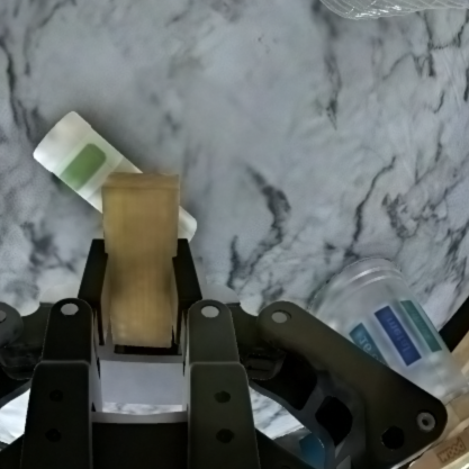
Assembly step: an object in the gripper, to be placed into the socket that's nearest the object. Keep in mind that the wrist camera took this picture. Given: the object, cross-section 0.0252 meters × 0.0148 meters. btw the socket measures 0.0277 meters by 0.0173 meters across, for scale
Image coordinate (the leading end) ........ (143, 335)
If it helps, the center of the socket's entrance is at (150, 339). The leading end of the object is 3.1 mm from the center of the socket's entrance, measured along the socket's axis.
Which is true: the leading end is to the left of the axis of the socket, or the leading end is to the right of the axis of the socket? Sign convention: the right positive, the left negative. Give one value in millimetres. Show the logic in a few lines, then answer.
Leading end at (143, 335), socket at (150, 339)
Gap along the axis ≈ 3.1 mm
Pushed straight in, it lands at (143, 339)
Its miss has a component of 6.7 px to the left
Scale that way ≈ 2.21 px/mm
Offset = 6.7 / 2.21 = 3.0 mm
Answer: -3.0
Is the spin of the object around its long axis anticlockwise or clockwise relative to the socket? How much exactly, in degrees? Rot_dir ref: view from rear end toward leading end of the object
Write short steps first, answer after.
Across its leading end, its midline runs from (115, 332) to (171, 336)
Matched to the socket, that would run from (115, 333) to (171, 335)
So it's rolled about 1° clockwise
Answer: 1° clockwise
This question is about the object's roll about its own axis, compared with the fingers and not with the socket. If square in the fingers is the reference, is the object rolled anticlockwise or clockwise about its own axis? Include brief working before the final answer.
Across its leading end, its midline runs from (115, 332) to (171, 336)
Square in the fingers, that would run from (115, 334) to (171, 334)
So it's rolled about 5° clockwise
Answer: Clockwise
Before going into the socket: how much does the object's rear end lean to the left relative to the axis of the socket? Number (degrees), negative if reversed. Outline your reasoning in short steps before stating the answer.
Leading end at (143, 335)
50 mm back along its center line: (142, 242)
If it were straight, that would be at (140, 242)
The difference has a component of 1.5 px to the right
At about 2.74 px/mm, that's 1.5 / 2.74 = 0.5 mm
Its rear end leans asin(0.5 / 50) = 1° that way, so its leading end points to the left
Answer: -1
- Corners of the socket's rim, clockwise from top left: (121, 325), (180, 326), (181, 354), (117, 352)
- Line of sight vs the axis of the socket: 41°
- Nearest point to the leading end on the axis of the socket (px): (149, 335)
